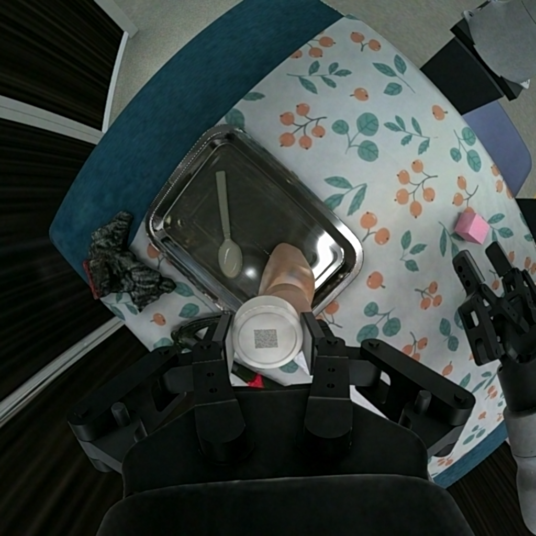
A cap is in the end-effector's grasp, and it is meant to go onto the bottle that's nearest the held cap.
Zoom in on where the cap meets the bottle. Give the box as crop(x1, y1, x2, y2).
crop(170, 210, 340, 380)
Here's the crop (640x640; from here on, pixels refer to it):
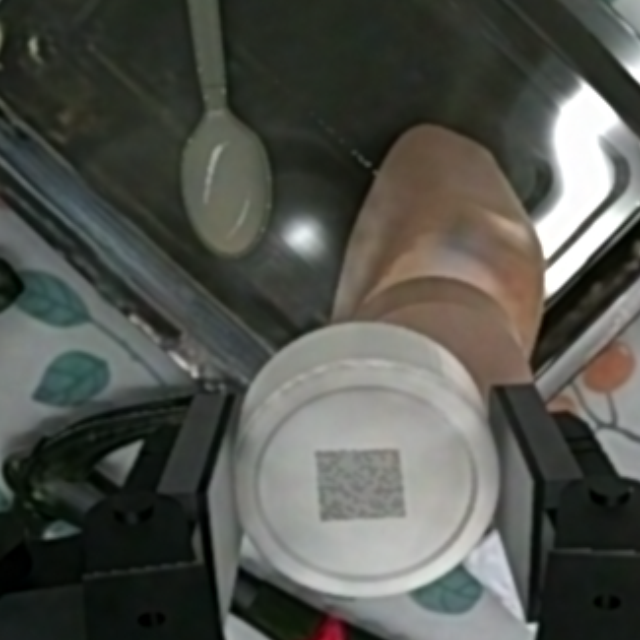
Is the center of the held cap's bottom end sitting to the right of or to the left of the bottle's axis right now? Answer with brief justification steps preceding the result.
Leading end at (363, 439), bottle at (435, 398)
Gap along the axis ≈ 18.9 mm
Pushed straight on, it lands at (366, 396)
Its miss has a component of 68.2 px to the left
Scale that way ≈ 5.45 px/mm
Offset = 68.2 / 5.45 = 12.5 mm
So: Left
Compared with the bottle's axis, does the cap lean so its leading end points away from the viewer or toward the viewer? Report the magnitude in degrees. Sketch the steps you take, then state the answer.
If it were straight, the cap would be seen about 25° from end-on
It's seen about 25° from end-on
Its back end leans 25 - 25 = 0°
So: 0°
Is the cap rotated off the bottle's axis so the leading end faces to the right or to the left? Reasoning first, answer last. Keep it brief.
Leading end at (363, 439)
10 mm back along its center line: (364, 465)
If it were straight, that would be at (360, 465)
The difference has a component of 4.0 px to the right
At about 6.39 px/mm, that's 4.0 / 6.39 = 0.6 mm
Its back end leans asin(0.6 / 10) = 3° that way, so its leading end points to the left
So: Left
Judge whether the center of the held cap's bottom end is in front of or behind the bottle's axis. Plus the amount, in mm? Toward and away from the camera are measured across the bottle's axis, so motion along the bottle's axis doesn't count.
In front, 0.3 mm
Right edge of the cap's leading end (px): (486, 435)
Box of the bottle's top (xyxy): [335, 303, 533, 486]
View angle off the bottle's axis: 22°
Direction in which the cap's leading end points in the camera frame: [-0.03, -0.21, 0.98]
